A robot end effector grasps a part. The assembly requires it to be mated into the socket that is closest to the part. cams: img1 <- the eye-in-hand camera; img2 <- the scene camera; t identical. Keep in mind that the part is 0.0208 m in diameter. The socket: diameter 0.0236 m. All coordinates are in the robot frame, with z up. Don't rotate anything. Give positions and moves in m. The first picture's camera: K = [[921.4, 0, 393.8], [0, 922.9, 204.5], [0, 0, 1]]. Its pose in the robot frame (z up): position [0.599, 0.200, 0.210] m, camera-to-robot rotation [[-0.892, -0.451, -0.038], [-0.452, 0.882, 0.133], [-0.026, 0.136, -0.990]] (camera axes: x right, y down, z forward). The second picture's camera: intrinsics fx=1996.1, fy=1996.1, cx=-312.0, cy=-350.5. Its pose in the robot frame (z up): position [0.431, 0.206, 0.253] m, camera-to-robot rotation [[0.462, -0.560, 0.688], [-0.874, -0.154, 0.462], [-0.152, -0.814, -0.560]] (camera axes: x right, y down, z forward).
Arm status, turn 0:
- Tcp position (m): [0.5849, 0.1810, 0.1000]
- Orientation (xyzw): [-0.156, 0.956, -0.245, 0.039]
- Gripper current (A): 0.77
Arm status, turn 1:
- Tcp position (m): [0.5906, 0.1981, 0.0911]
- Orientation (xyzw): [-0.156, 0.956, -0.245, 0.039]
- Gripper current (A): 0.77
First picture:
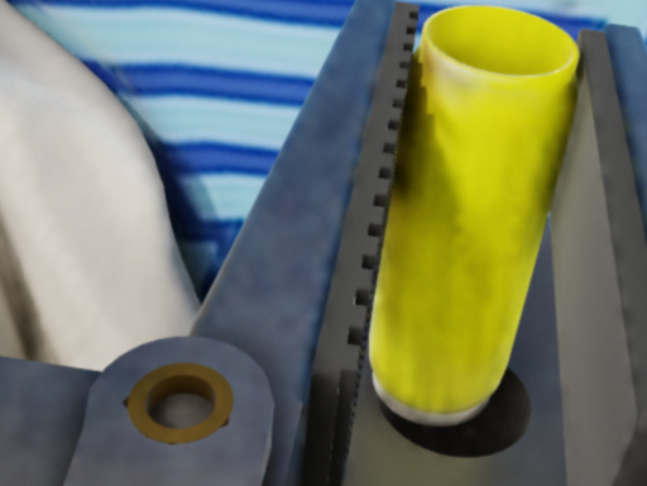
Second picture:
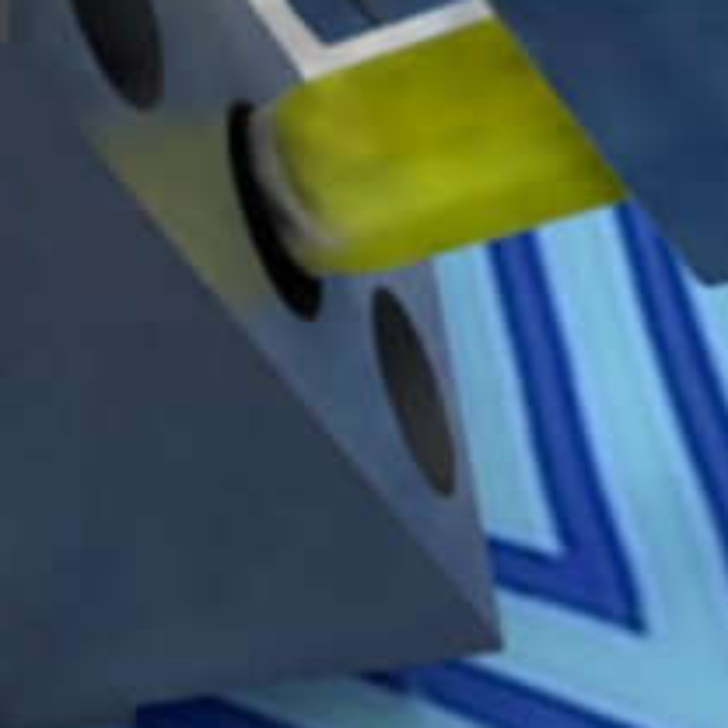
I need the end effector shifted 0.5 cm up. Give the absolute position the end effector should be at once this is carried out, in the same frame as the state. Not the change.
[0.5906, 0.1981, 0.0961]
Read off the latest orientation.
[-0.156, 0.956, -0.245, 0.039]
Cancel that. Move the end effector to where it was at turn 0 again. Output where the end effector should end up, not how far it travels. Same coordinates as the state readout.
[0.5849, 0.1810, 0.1000]
